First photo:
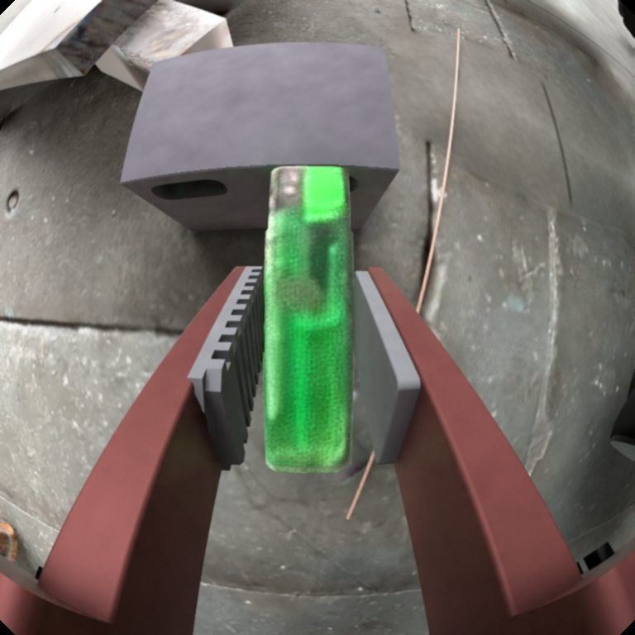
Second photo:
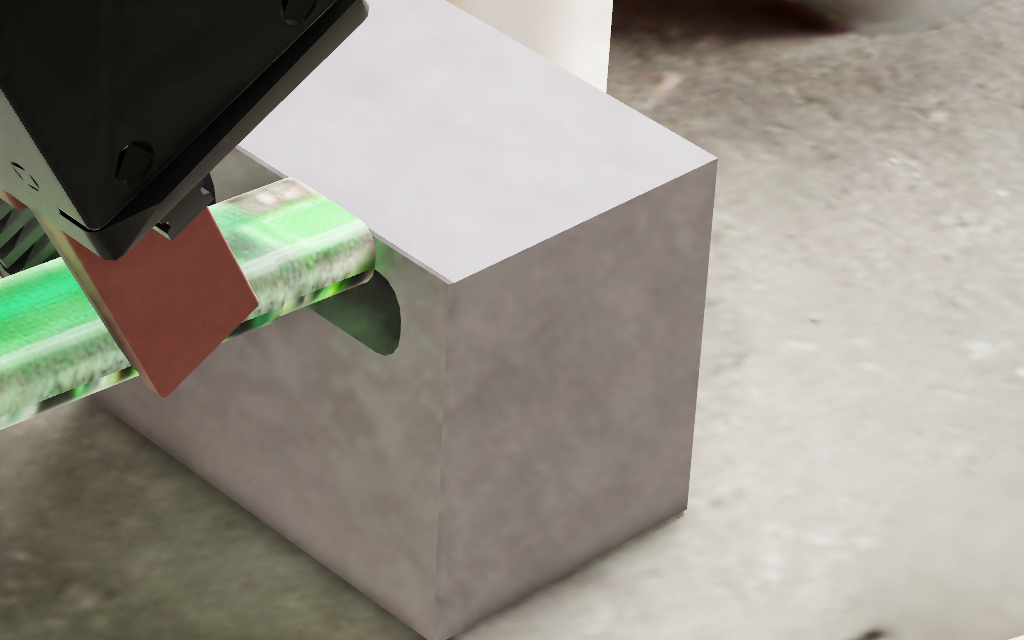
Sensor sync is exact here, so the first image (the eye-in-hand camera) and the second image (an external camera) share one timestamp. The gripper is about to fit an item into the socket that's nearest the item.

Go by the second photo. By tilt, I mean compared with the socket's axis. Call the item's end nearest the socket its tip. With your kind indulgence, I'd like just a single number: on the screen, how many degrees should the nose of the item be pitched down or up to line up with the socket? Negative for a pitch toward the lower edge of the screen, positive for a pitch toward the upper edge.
+3°

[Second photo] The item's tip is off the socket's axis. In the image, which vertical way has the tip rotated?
Down

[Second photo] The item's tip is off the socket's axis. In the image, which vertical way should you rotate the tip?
Up

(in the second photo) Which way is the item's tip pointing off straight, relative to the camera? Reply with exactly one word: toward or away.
away

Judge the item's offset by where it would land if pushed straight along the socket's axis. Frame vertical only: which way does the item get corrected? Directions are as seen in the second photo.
Toward the bottom

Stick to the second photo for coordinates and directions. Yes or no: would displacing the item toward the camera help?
No

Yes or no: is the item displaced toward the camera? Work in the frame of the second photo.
Yes
